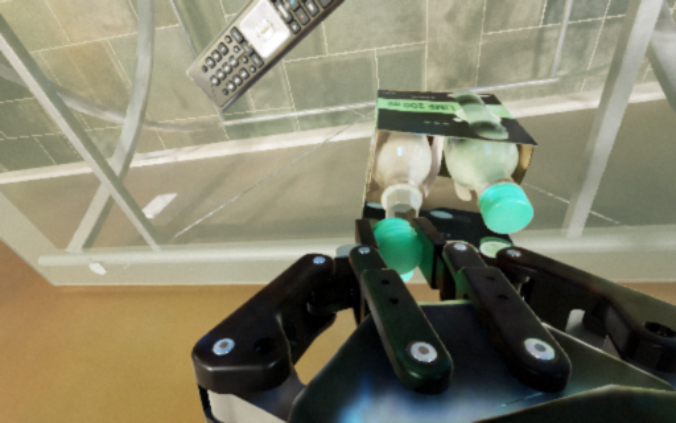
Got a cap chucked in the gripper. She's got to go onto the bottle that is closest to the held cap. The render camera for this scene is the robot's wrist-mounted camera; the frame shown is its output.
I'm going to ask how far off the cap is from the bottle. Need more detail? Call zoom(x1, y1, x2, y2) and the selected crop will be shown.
zoom(310, 160, 460, 310)
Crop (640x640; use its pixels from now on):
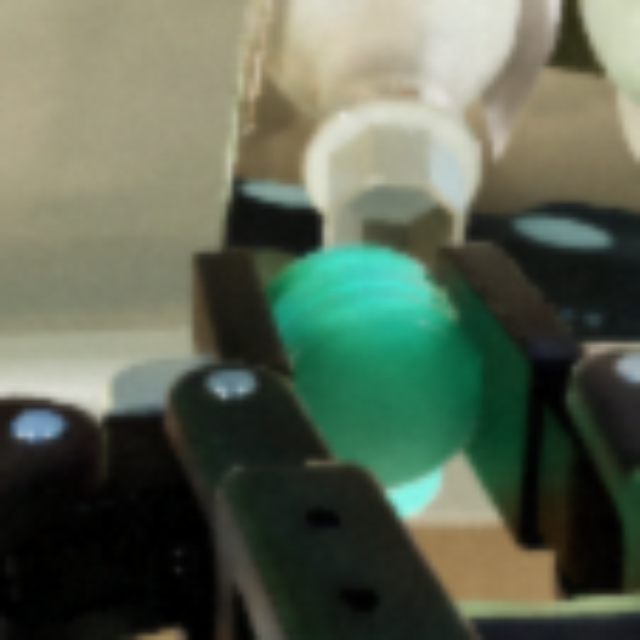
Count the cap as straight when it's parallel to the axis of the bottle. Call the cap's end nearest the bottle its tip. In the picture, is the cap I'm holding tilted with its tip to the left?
Yes
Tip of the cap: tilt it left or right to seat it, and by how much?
Right by 11°
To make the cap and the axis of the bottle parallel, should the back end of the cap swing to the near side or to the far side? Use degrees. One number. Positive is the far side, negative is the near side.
14
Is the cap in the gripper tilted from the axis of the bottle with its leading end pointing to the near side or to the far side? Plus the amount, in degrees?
far side, 14 degrees
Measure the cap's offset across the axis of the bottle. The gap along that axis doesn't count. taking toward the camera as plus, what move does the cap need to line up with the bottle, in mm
-6 mm
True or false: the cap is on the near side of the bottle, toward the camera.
True
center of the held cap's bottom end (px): (347, 335)
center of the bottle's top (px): (393, 232)
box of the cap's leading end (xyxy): [244, 242, 451, 423]
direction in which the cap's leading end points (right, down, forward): [-0.02, -0.39, 0.92]
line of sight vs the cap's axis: 30 degrees
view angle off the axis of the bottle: 38 degrees
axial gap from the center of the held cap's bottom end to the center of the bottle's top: 28 mm
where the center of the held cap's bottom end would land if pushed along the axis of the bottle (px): (348, 201)
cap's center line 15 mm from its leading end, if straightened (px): (347, 422)
